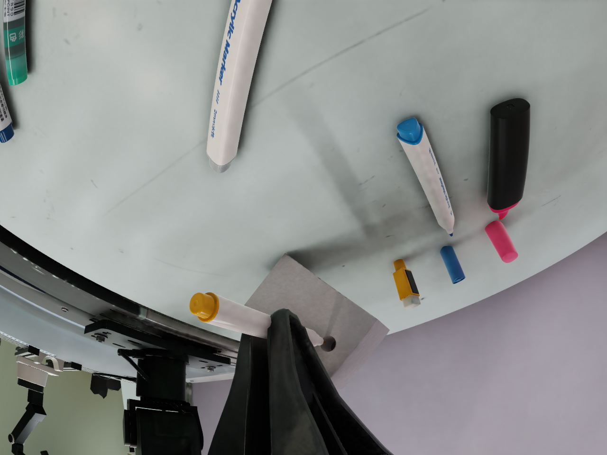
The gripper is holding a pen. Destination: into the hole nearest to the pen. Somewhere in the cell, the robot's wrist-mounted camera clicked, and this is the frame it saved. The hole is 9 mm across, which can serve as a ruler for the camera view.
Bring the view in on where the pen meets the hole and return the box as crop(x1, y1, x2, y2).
crop(280, 300, 380, 400)
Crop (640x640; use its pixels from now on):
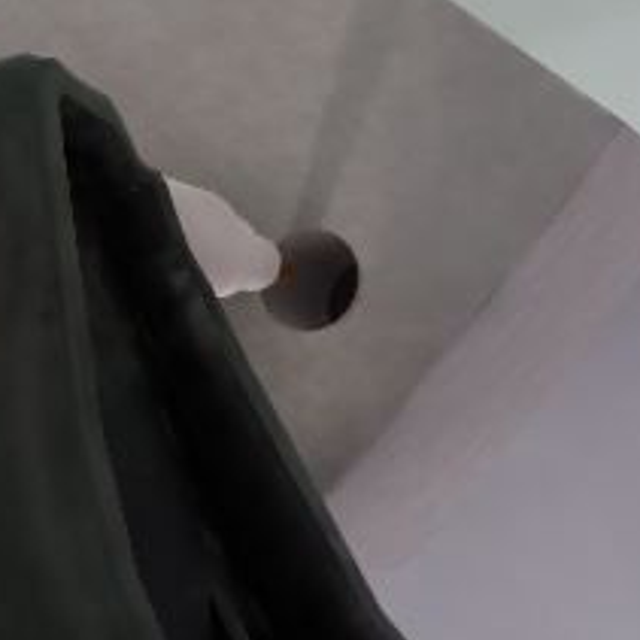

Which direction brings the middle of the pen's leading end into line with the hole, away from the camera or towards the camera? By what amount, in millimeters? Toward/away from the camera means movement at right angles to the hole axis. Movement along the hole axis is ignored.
Towards, 2.3 mm

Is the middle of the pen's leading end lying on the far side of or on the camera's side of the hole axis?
Far side

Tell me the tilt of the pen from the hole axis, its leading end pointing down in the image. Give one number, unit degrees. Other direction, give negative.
-3

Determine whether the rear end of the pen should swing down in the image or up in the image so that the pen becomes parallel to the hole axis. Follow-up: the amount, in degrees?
Up, 3°

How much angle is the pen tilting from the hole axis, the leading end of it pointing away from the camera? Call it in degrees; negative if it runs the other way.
2
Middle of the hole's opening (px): (308, 279)
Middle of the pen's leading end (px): (283, 270)
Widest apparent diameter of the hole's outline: 106 px
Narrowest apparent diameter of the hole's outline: 96 px
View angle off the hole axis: 25°
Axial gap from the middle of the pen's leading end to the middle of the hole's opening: 0.6 mm
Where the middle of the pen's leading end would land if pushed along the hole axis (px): (286, 271)
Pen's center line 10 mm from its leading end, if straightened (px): (231, 250)
